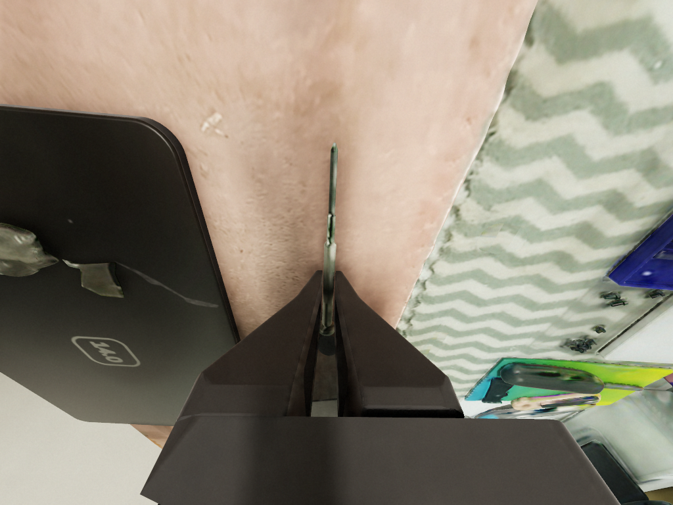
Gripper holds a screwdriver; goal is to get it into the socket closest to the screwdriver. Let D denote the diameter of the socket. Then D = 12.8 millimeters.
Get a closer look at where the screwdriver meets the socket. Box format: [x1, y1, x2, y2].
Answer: [270, 270, 370, 370]
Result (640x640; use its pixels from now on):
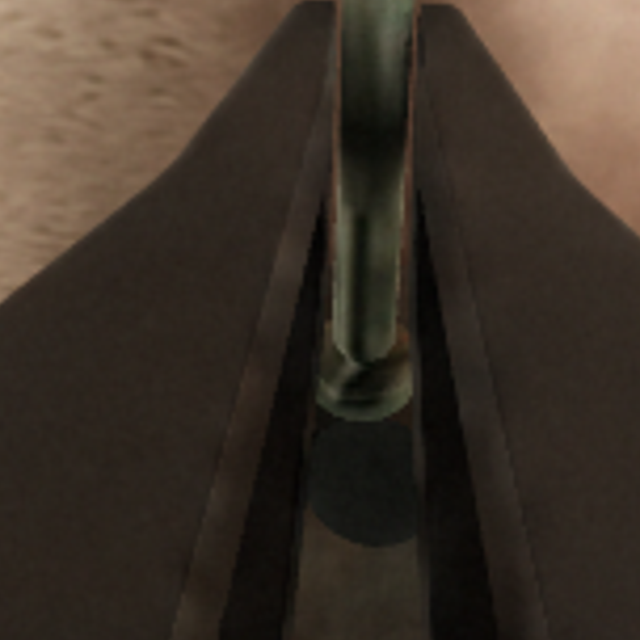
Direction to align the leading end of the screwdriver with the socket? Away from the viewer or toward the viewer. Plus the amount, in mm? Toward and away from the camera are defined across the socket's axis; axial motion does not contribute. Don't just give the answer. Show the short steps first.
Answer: Leading end at [362, 382], socket at [372, 478]
Gap along the axis ≈ 2.4 mm
Pushed straight in, it lands at [357, 397]
Its miss has a component of 72.1 px away from the viewer
Scale that way ≈ 9.54 px/mm
Offset = 72.1 / 9.54 = 7.6 mm
=> toward, 7.6 mm
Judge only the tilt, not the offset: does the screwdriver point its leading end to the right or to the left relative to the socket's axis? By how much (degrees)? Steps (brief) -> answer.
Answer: Leading end at [362, 382]
30 mm back along its center line: [372, 138]
If it were straight, that would be at [425, 168]
The difference has a component of 59.2 px to the left
At about 12.06 px/mm, that's 59.2 / 12.06 = 4.9 mm
Its tail end leans asin(4.9 / 30) = 9° that way, so its leading end points to the right
=> right, 9 degrees
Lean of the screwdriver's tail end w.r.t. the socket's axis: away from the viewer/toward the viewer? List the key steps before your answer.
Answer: If it were straight, the screwdriver would be seen about 36° from end-on
It's seen about 40° from end-on
Its tail end leans 40 - 36 = 4° away from the viewer, so its leading end points toward the viewer
=> away
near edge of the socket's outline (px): [353, 543]
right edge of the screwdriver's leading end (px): [414, 393]
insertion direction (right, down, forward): [-0.20, 0.79, 0.58]
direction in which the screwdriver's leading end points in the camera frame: [-0.05, 0.86, 0.52]
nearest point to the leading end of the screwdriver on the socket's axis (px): [377, 463]
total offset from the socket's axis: 8.3 mm
